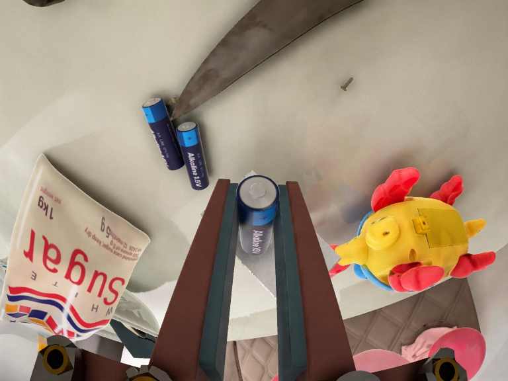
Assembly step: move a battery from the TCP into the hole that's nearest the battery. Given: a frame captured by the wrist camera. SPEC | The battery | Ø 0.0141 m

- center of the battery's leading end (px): (254, 242)
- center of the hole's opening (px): (256, 233)
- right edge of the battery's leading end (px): (269, 242)
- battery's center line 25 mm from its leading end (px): (256, 222)
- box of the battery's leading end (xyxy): [240, 229, 268, 255]
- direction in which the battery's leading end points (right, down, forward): [-0.02, 0.52, 0.86]
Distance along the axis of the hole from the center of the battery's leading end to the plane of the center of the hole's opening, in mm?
Can't tell exactly when looking along the axis: about 0 to 10 mm. A look from the side would settle it.
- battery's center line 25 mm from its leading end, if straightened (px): (255, 232)
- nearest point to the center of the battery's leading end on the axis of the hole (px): (256, 231)
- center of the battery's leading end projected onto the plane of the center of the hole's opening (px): (254, 243)
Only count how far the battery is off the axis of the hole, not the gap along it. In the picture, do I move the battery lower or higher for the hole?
Move it higher in the picture.
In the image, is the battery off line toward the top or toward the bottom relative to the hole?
Toward the bottom
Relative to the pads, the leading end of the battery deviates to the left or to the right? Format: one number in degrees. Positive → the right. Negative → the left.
0
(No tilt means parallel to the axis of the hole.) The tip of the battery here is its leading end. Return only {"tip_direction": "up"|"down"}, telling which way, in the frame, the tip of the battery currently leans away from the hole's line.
{"tip_direction": "down"}
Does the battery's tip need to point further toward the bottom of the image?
No
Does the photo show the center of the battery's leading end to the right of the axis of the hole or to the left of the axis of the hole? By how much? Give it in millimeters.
1 mm left
